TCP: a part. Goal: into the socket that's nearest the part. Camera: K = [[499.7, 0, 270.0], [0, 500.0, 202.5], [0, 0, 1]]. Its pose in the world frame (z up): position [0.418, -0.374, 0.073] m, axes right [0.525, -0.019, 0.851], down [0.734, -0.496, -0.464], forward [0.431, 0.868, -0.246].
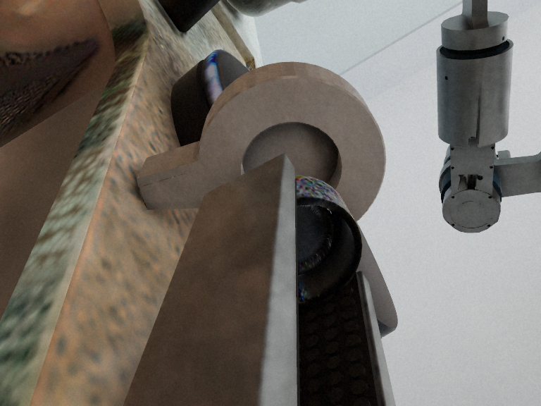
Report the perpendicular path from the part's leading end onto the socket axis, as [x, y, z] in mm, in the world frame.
[-0.7, 0.0, 2.2]
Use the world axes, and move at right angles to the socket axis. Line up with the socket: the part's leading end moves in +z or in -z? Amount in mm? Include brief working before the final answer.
Move right ≈ 1.7 mm, along [0.42, 0.00, 0.91]
Move away from the camera ≈ -1.5 mm, along [0.91, 0.00, -0.42]
z: 1.7 × 0.91 + -1.5 × -0.42 = 2.2 mm
Answer: +z, 2.2 mm
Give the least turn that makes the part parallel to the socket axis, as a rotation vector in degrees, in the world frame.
[8, 0, 0]
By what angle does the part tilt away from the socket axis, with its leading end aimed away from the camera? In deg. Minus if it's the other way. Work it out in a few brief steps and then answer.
Leading end at (291, 227)
10 mm back along its center line: (298, 247)
If it were straight, that would be at (293, 250)
The difference has a component of 1.7 px towards the camera
At about 3.5 px/mm, that's 1.7 / 3.5 = 0.5 mm
Its back end leans asin(0.5 / 10) = 3° that way, so its leading end points away from the camera
Answer: +3
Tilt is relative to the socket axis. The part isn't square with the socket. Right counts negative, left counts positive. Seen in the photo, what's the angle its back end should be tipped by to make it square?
7°
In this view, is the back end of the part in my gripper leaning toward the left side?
No
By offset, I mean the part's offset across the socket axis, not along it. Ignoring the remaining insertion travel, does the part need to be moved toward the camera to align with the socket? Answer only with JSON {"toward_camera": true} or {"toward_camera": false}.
{"toward_camera": true}
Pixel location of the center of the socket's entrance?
(291, 170)
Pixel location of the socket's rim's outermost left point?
(240, 176)
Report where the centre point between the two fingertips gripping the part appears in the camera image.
(290, 247)
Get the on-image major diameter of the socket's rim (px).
101 px
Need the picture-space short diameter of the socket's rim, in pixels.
92 px
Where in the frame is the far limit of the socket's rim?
(296, 214)
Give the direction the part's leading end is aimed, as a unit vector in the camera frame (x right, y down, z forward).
[-0.13, -0.43, 0.89]
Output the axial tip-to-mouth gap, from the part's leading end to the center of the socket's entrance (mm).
29.0 mm
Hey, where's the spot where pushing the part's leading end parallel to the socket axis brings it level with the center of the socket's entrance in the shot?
(286, 175)
